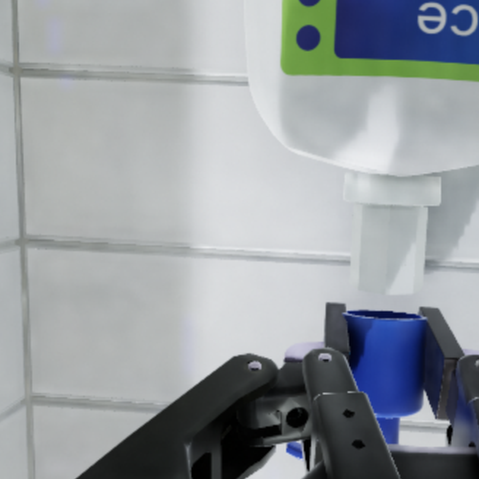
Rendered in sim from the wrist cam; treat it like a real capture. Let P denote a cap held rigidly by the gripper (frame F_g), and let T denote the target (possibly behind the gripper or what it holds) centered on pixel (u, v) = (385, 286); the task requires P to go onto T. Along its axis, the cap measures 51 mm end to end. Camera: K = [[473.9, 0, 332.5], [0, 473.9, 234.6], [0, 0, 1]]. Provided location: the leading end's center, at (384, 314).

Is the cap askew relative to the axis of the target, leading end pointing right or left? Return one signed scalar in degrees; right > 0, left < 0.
-1
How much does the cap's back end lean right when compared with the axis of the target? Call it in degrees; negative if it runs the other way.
1
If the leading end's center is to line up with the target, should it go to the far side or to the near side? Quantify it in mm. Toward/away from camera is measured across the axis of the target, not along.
Can't tell exactly from this view: somewhere between 3 mm to the near side and 7 mm to the far side. A closer look or another angle would help.
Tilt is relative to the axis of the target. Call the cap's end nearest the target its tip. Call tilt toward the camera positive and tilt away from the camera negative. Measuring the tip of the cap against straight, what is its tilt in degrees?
-10°
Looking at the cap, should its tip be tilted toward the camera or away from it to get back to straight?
toward
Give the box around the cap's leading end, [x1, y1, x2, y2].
[341, 309, 427, 320]
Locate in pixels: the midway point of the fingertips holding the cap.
(378, 330)
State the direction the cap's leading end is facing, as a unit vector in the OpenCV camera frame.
[0.05, -1.00, 0.06]
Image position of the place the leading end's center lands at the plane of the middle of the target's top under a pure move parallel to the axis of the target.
(385, 286)
